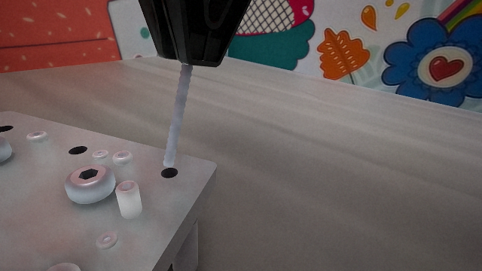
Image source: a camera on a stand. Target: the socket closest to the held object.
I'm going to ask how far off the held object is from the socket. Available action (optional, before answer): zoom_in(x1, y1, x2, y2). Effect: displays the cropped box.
zoom_in(50, 60, 240, 250)
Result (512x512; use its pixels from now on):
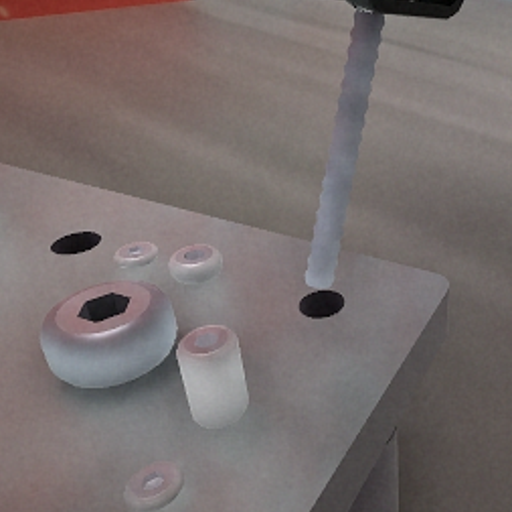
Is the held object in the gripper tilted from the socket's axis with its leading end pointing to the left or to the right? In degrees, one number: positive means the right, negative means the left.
-15
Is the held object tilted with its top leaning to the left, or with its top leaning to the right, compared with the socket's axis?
Right
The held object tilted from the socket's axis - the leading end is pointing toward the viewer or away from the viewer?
Toward
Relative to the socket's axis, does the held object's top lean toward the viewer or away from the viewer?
Away
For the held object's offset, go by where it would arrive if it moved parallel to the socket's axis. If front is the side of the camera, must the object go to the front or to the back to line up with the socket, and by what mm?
To the back, 7 mm.
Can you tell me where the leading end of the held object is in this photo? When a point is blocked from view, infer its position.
(318, 283)
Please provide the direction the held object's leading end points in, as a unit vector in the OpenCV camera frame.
[-0.23, 0.96, 0.15]
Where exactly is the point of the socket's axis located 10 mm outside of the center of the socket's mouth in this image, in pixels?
(316, 241)
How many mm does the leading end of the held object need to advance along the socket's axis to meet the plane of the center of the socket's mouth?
8 mm
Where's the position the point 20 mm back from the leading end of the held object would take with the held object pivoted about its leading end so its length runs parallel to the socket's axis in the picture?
(304, 127)
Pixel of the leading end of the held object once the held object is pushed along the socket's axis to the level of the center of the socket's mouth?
(323, 336)
